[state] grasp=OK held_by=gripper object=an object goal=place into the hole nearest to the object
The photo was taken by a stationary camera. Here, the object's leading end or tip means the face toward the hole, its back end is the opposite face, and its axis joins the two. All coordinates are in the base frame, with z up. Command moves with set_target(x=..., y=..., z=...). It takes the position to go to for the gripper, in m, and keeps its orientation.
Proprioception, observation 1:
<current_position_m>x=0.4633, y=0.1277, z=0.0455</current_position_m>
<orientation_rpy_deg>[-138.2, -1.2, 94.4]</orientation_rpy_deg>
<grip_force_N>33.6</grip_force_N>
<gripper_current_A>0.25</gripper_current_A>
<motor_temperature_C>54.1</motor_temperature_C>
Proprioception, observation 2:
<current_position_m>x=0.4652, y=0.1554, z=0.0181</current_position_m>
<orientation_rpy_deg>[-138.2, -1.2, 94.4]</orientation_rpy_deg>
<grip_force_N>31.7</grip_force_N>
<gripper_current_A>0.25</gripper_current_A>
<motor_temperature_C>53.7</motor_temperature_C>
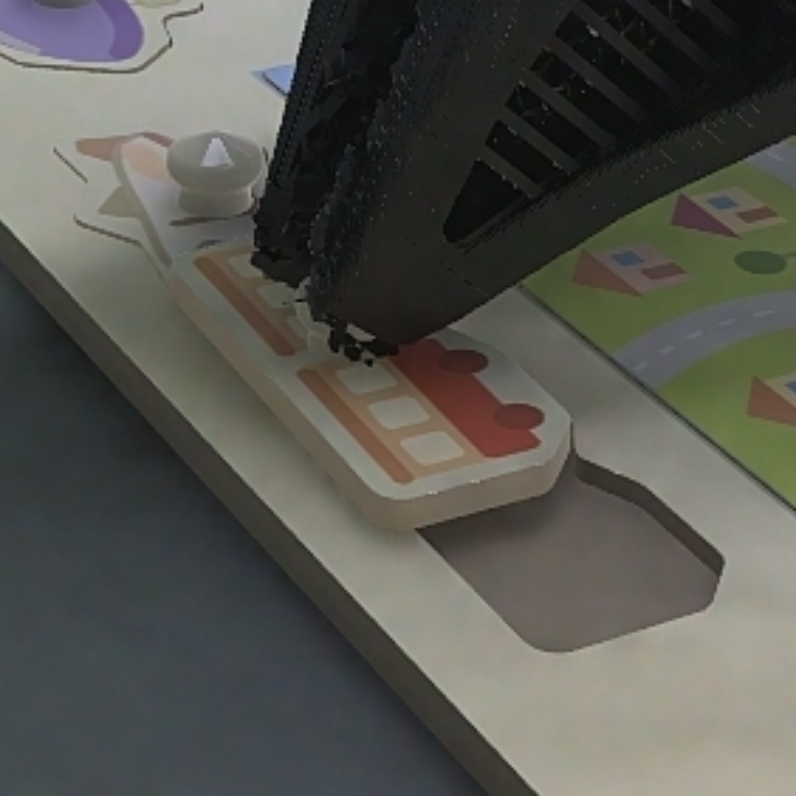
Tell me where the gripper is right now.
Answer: x=0.4652, y=0.1554, z=0.0181
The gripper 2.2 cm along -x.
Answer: set_target(x=0.4432, y=0.1554, z=0.0181)
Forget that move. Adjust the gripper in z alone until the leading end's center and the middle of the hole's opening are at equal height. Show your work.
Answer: Now at x=0.4652, y=0.1554, z=0.0181
Move by x=0.0000, y=0.0000, z=-0.0018
x: 0.4652 + 0.0000 = 0.4652
y: 0.1554 + 0.0000 = 0.1554
z: 0.0181 - 0.0018 = 0.0163
Answer: set_target(x=0.4652, y=0.1554, z=0.0163)
